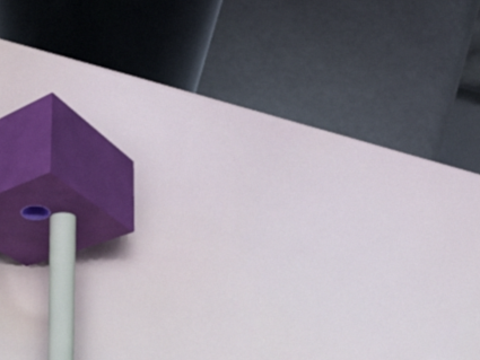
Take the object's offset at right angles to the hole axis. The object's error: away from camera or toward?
Toward the camera.
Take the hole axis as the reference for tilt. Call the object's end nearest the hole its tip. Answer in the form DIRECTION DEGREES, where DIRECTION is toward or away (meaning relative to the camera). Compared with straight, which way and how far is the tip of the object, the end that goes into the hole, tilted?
toward 12
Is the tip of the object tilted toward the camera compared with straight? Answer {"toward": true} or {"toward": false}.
{"toward": true}
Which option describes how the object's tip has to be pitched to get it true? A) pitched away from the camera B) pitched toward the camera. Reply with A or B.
A
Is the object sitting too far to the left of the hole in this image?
No
